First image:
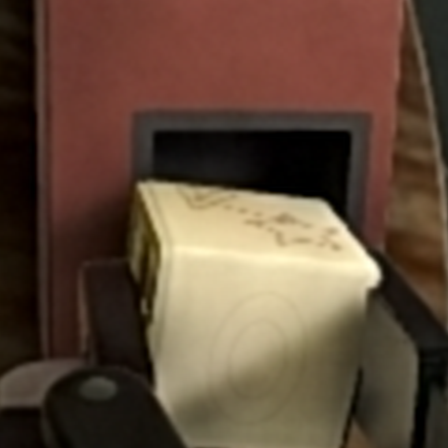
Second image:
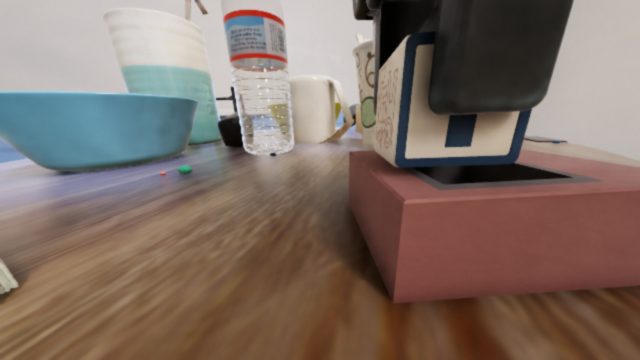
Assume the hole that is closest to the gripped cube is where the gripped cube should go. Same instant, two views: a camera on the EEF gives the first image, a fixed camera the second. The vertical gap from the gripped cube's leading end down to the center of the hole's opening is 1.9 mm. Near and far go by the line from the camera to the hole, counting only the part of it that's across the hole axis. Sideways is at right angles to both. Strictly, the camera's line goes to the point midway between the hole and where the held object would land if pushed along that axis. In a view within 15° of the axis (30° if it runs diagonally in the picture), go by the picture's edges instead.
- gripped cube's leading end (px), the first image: (219,276)
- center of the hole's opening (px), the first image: (250,225)
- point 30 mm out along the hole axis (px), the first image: (299,303)
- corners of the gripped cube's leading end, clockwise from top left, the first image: (135,177), (328,194), (295,366), (111,355)
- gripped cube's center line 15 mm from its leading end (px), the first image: (236,317)
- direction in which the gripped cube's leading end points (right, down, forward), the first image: [-0.03, -0.33, 0.94]
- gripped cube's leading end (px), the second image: (427,156)
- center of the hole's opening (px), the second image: (460,164)
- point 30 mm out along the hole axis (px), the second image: (482,52)
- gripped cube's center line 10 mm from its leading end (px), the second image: (431,124)
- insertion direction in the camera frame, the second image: [0.04, 0.95, 0.31]
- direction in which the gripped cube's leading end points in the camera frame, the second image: [0.05, 0.96, 0.28]
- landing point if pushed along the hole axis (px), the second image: (426,162)
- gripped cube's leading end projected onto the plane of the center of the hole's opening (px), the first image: (216,271)
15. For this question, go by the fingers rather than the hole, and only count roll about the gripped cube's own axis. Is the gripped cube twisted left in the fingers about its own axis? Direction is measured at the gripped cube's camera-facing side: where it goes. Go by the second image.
yes
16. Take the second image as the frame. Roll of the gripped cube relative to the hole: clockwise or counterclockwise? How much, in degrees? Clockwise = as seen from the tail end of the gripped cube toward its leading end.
6.2° clockwise
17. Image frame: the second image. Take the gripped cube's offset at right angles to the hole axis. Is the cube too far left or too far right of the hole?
left
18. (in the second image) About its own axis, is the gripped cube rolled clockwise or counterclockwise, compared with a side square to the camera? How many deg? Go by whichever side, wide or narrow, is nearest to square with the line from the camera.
25.2° counterclockwise
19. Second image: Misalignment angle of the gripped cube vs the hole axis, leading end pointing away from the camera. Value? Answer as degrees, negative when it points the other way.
-1.3
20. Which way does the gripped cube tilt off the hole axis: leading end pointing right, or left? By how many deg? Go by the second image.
1.4° right
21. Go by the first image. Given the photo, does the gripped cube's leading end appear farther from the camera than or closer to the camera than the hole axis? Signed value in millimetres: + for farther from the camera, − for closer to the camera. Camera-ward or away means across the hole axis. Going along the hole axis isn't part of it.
4.2
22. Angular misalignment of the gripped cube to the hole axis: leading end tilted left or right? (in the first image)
right
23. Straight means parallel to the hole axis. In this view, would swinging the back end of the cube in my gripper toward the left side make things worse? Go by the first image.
Yes
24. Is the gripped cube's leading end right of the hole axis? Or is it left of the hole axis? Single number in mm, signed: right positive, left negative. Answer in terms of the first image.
-8.2
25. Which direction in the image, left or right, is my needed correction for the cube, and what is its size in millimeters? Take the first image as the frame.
Right, 8.2 mm
